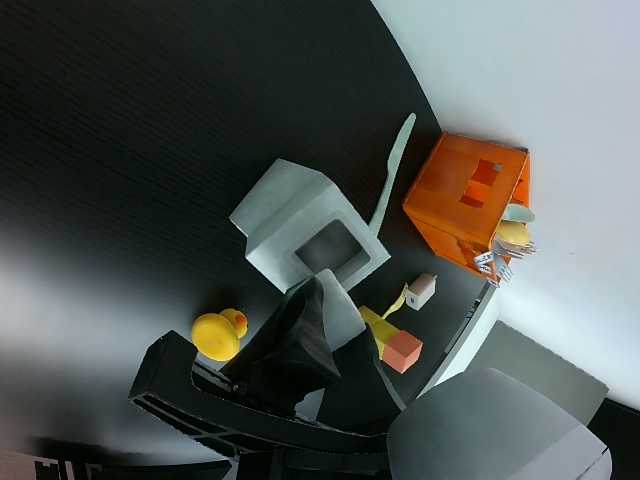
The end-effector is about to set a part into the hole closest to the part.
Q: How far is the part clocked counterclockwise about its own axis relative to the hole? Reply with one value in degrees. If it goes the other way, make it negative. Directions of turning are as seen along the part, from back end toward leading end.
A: -7.5
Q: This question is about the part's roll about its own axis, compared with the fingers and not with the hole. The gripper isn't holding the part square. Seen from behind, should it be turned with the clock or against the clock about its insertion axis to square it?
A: It should be turned against the clock.
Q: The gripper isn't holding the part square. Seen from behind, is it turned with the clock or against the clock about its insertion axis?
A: It's turned with the clock.
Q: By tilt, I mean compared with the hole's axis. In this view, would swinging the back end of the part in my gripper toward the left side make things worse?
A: No
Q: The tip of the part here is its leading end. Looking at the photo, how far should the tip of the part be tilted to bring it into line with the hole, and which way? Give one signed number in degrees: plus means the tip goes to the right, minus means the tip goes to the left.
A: 3.6°
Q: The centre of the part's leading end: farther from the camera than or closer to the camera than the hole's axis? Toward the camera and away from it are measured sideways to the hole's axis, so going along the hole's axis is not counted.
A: farther
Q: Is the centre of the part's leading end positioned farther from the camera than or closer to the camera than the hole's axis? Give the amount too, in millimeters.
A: farther, 19.3 mm
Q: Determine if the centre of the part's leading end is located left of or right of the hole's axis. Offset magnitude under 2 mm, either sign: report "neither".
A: left
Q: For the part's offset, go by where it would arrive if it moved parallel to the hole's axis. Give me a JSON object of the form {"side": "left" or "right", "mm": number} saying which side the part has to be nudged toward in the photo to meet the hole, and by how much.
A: {"side": "right", "mm": 16.7}
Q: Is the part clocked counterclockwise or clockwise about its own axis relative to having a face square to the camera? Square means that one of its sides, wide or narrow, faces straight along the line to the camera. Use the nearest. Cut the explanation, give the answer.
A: counterclockwise
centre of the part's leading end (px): [318, 300]
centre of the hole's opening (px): [332, 257]
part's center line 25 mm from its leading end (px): [329, 324]
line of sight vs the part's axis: 33.5°
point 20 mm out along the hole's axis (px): [340, 273]
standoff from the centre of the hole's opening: 8.2 mm
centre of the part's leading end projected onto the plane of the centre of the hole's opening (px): [316, 293]
